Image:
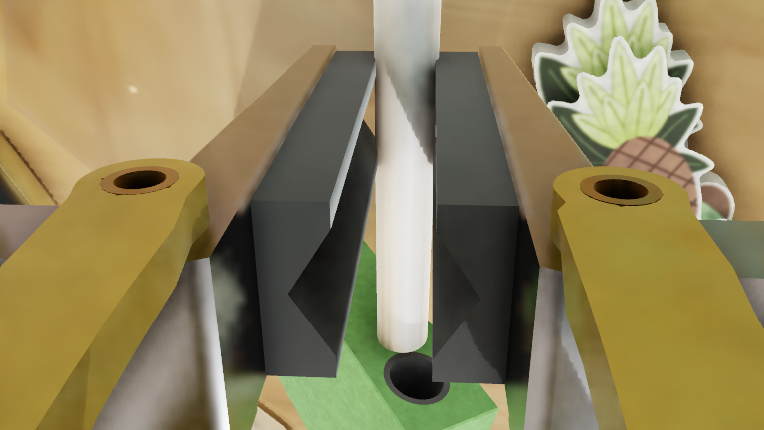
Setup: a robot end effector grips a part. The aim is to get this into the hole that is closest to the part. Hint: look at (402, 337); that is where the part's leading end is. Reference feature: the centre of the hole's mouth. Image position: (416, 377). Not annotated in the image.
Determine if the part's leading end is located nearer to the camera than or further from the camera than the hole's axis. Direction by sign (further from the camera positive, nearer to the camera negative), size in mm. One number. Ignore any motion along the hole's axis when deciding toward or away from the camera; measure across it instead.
8
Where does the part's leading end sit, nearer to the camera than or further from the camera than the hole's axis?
further
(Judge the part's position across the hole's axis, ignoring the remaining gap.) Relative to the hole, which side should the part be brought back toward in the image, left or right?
Right
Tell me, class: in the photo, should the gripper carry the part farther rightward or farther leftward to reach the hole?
It should carry it farther rightward.
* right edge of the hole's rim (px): (443, 386)
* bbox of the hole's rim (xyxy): [389, 356, 443, 399]
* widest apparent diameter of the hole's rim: 56 px
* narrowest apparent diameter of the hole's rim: 41 px
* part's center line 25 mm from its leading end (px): (403, 246)
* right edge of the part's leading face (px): (426, 341)
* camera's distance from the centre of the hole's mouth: 15.8 cm
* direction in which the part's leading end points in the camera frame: [0.00, 0.83, 0.56]
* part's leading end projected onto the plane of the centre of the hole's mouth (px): (400, 342)
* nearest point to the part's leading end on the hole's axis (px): (418, 372)
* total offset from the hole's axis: 10 mm
